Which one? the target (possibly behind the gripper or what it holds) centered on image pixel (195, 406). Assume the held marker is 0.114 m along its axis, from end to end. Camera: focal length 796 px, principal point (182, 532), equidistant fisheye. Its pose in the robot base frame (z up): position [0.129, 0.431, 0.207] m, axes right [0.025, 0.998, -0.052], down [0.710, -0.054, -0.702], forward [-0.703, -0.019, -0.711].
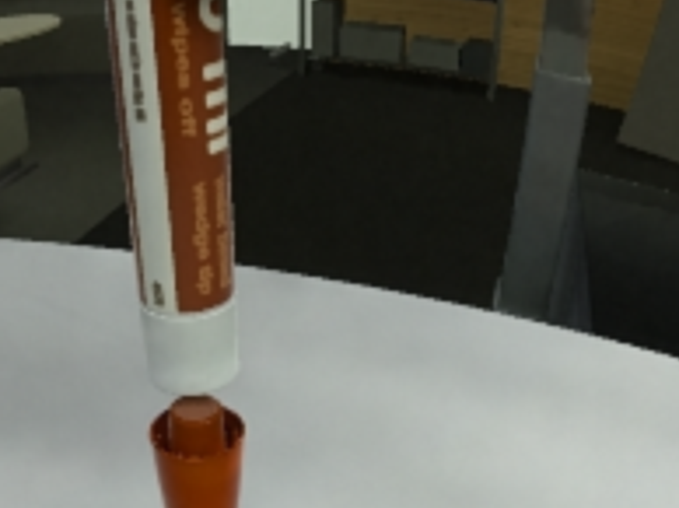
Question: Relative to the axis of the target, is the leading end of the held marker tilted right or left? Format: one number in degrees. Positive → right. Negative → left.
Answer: 1

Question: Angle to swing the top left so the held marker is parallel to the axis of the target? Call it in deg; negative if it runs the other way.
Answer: -1

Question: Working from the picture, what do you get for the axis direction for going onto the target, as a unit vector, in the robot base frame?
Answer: [0.00, 0.00, -1.00]

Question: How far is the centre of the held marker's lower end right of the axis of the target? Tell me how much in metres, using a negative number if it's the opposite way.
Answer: -0.0002

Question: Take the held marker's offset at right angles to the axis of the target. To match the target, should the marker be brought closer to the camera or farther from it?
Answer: Closer

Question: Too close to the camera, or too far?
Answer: Too far.

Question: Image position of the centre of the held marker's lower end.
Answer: (192, 370)

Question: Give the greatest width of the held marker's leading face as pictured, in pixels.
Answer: 92

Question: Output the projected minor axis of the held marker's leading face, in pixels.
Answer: 50

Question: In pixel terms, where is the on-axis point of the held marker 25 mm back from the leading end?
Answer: (183, 251)

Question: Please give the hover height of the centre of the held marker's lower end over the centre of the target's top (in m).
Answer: 0.0024

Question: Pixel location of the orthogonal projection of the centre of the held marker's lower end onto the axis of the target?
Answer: (195, 396)

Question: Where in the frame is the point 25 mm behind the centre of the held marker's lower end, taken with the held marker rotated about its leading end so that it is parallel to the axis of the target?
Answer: (186, 252)
